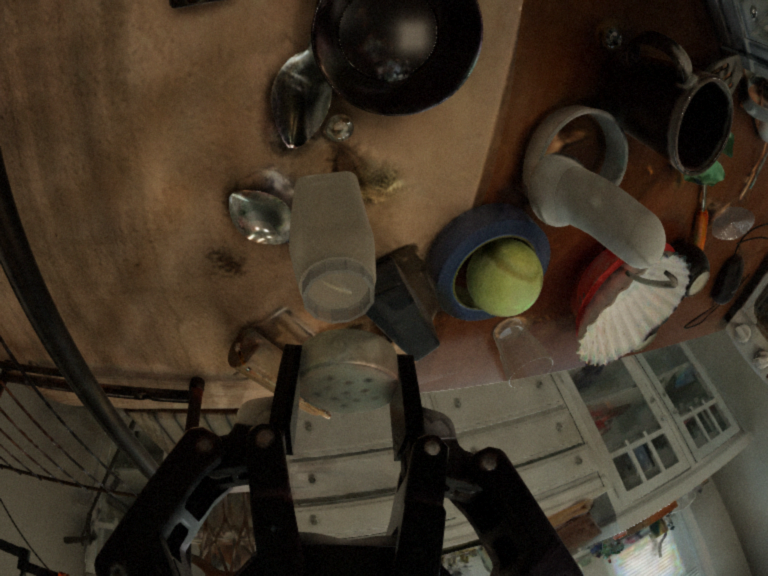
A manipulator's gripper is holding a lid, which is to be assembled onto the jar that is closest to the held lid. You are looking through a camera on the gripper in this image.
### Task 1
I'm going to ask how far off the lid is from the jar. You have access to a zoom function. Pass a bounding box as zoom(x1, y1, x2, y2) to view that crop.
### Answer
zoom(260, 230, 450, 420)
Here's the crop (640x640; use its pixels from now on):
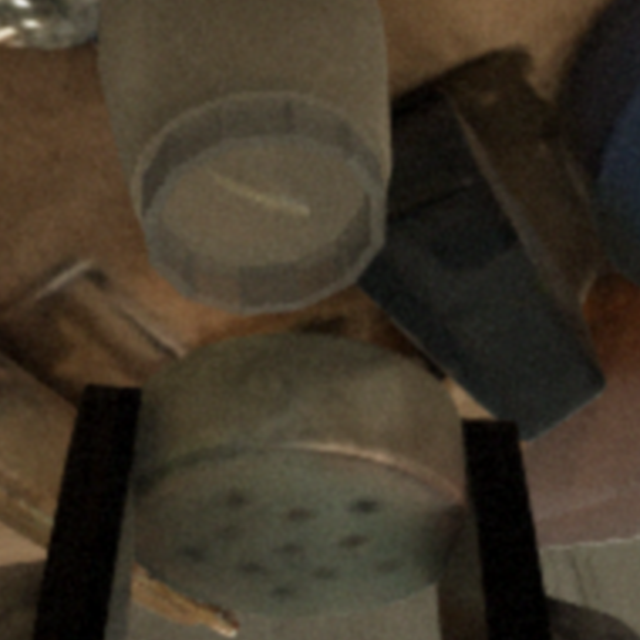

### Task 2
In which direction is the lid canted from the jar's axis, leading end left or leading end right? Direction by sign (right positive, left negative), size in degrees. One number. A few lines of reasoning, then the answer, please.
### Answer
Leading end at [294, 433]
10 mm back along its center line: [293, 502]
If it were straight, that would be at [304, 500]
The difference has a component of 11.1 px left
At about 8.55 px/mm, that's 11.1 / 8.55 = 1.3 mm
Its tail end leans asin(1.3 / 10) = 7° that way, so its leading end points right
Final answer: 7

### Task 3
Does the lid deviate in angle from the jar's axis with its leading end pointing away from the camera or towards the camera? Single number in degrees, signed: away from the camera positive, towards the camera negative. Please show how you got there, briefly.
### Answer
Leading end at [294, 433]
10 mm back along its center line: [293, 502]
If it were straight, that would be at [304, 500]
The difference has a component of 0.9 px away from the camera
At about 4.8 px/mm, that's 0.9 / 4.8 = 0.2 mm
Its tail end leans asin(0.2 / 10) = 1° that way, so its leading end points towards the camera
Final answer: -1
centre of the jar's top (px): [266, 231]
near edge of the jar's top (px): [254, 134]
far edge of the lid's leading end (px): [307, 522]
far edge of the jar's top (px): [277, 315]
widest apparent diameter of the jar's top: 244 px
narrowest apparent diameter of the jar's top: 179 px
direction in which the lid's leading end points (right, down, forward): [-0.05, -0.68, 0.73]
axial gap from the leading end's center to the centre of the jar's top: 36.5 mm
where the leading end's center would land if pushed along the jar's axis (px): [267, 230]
